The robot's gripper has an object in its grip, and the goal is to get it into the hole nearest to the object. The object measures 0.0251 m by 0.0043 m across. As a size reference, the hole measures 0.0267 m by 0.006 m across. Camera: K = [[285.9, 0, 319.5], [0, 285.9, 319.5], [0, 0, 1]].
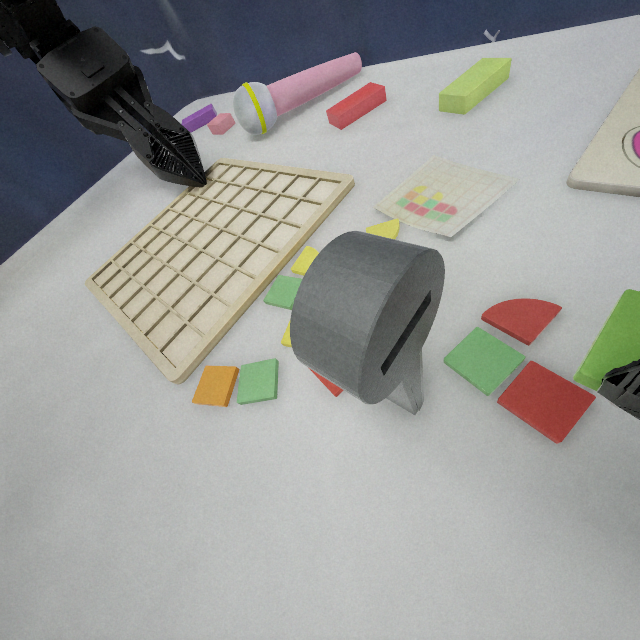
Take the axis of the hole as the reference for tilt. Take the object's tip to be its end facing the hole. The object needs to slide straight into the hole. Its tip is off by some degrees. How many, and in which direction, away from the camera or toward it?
4 degrees, away from the camera.
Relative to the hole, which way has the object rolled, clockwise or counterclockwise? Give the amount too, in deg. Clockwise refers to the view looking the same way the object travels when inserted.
Clockwise, 3°
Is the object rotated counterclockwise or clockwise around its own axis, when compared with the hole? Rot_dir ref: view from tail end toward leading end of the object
Clockwise
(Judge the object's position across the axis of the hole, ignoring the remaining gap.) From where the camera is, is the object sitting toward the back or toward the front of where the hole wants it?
back
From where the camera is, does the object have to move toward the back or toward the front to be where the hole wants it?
front
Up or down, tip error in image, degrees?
Up 4°
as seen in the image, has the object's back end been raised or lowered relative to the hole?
it's been lowered.
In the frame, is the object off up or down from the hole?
up
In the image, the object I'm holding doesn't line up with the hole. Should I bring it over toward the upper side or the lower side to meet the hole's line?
lower
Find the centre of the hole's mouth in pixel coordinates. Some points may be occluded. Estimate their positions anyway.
[407, 332]
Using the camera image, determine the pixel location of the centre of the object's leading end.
[599, 332]
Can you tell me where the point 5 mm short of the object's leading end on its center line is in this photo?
[630, 343]
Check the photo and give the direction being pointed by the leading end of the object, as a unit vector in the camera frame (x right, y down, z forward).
[-0.68, -0.43, 0.59]
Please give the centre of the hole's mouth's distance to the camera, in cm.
8.2 cm
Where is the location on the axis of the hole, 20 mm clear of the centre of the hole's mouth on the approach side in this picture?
[485, 365]
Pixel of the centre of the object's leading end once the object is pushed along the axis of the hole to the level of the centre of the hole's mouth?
[437, 282]
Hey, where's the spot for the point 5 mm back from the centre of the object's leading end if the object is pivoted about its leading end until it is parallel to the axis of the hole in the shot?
[630, 342]
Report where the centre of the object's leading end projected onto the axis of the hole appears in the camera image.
[570, 401]
